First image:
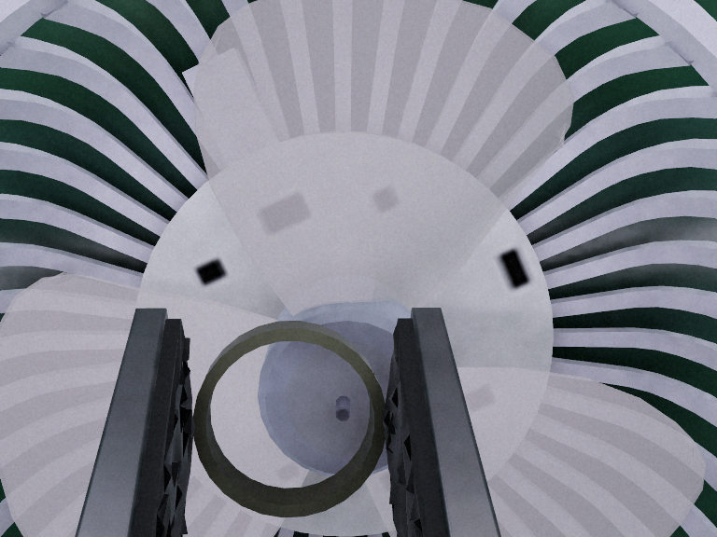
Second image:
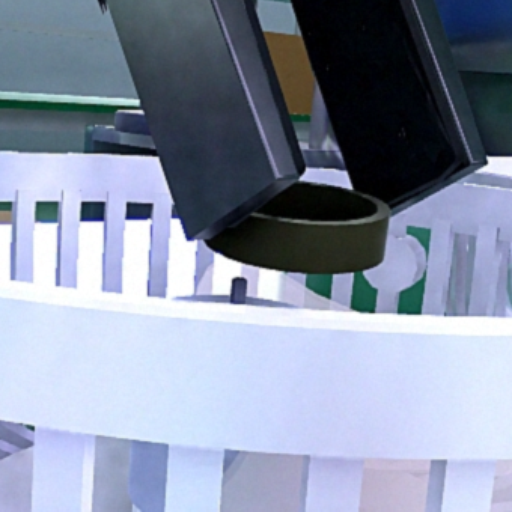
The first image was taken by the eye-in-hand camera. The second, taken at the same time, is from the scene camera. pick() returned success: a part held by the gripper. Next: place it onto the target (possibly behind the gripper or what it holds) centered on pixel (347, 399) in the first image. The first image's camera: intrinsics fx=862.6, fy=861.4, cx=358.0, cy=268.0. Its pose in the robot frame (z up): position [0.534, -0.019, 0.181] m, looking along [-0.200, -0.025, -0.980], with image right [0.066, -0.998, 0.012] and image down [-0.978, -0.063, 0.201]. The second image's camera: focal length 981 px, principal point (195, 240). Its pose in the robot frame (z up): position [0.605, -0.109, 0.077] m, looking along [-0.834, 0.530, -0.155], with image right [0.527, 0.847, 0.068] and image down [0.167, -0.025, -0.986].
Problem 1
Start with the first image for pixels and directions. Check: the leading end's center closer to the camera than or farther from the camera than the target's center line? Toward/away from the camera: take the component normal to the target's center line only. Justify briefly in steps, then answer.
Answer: The first image: leading end at (290, 410), target at (347, 399)
The second image: leading end at (293, 245), target at (236, 314)
Let g be the gap along the axis, d the offset away from the first image's camera, and s the offset to the right in the first image
s ≈ -8.9 mm
In the first image it looks 1.8 mm out along the axis: 0.35 g + 0.93 d + 0.08 s = 1.8
In the second image it looks 11.5 mm out along the axis: 0.97 g + 0.19 d - 0.12 s = 11.5
Solving: g = 11.0 mm, d = -1.5 mm
Final answer: Closer

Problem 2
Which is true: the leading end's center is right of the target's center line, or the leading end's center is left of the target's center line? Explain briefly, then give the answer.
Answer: Leading end at (290, 410), target at (347, 399)
Gap along the axis ≈ 10.9 mm
Pushed straight on, it lands at (295, 387)
Its miss has a component of 52.9 px left
Scale that way ≈ 5.94 px/mm
Offset = 52.9 / 5.94 = 8.9 mm
Final answer: Left

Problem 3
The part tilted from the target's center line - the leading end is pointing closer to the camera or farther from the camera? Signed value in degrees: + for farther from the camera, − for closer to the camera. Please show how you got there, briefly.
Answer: Leading end at (290, 410)
10 mm back along its center line: (290, 428)
If it were straight, that would be at (286, 436)
The difference has a component of 7.4 px closer to the camera
At about 6.52 px/mm, that's 7.4 / 6.52 = 1.1 mm
Its back end leans asin(1.1 / 10) = 6° that way, so its leading end points farther from the camera
Final answer: +6
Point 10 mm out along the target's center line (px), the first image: (346, 421)
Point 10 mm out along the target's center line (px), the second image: (241, 251)
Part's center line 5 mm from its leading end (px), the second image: (296, 214)
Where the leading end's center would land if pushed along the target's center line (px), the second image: (287, 312)

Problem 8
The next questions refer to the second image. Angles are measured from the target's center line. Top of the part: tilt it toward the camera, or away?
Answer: Away

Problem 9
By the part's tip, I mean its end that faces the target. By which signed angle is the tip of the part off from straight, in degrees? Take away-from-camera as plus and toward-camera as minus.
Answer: +7°

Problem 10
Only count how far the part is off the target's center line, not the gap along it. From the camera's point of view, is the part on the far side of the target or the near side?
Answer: The far side
